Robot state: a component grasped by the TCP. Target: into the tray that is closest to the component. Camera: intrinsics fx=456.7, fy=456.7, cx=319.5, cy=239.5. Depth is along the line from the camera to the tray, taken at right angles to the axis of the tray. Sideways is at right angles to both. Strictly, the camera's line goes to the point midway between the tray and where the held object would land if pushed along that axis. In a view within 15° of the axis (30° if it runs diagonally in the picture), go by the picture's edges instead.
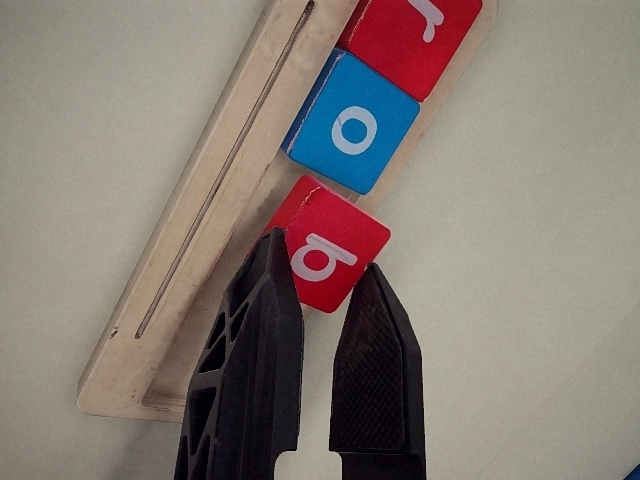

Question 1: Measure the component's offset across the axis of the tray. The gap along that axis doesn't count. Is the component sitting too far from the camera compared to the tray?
No

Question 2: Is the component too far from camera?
No

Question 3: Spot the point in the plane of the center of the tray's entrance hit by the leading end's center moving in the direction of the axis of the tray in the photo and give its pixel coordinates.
(299,223)

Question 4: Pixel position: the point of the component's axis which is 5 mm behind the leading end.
(319,248)

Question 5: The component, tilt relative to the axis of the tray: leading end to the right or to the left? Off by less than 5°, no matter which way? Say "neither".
neither

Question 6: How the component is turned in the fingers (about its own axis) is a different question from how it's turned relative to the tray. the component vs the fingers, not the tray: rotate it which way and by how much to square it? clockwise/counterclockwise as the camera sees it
counterclockwise, 6°

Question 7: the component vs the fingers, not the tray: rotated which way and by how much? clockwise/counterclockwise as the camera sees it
clockwise, 6°

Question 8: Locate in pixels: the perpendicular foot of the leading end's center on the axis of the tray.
(258,322)

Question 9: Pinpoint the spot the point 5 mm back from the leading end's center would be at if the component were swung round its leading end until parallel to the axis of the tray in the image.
(319,248)

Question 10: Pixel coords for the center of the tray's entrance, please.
(248,301)

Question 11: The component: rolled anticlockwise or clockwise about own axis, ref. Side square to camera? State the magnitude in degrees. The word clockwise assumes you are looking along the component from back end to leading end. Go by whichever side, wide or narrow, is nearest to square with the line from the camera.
anticlockwise, 18°

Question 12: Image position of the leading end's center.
(312,240)

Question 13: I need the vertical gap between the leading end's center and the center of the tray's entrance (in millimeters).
11 mm

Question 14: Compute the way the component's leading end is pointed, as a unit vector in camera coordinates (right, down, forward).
[-0.40, -0.46, 0.79]

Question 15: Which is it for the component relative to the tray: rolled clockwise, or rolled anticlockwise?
clockwise

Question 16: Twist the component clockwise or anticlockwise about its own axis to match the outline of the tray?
anticlockwise

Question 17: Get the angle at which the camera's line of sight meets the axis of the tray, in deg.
39°

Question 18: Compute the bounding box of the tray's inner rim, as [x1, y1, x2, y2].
[138, 149, 363, 415]
